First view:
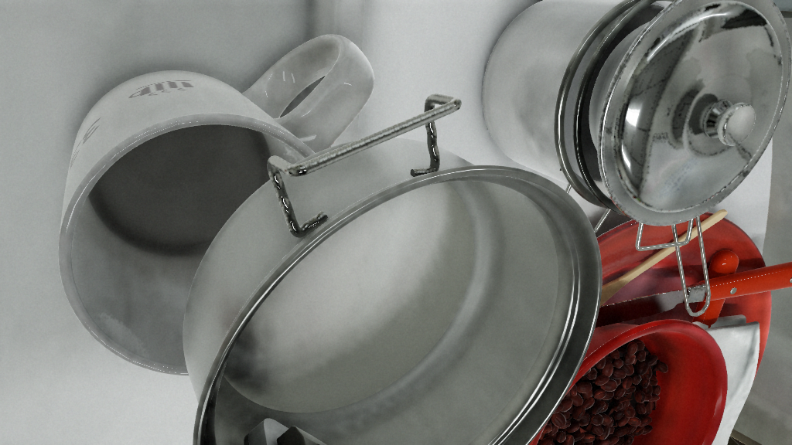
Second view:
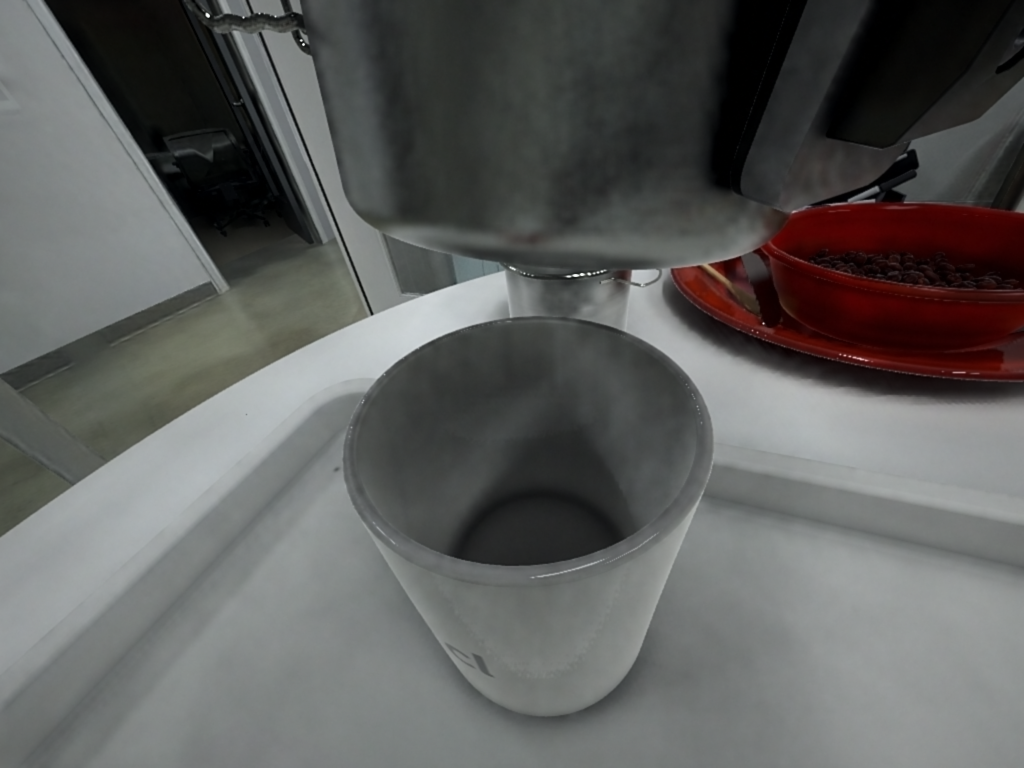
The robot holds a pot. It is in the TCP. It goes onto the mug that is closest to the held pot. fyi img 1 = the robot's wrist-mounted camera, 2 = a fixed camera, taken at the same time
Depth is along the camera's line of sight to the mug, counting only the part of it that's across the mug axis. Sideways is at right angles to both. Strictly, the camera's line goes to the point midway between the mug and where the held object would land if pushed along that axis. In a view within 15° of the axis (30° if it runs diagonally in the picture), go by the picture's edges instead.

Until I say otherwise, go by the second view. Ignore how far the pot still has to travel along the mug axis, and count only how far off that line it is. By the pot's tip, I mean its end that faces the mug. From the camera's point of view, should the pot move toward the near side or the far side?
Toward the near side.

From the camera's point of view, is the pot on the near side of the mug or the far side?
The far side.

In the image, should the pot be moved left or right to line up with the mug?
Left

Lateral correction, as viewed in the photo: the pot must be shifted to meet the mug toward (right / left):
Left

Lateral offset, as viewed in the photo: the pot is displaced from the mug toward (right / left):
Right

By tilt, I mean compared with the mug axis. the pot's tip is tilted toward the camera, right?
yes

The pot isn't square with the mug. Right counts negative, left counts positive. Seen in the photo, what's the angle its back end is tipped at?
-8°
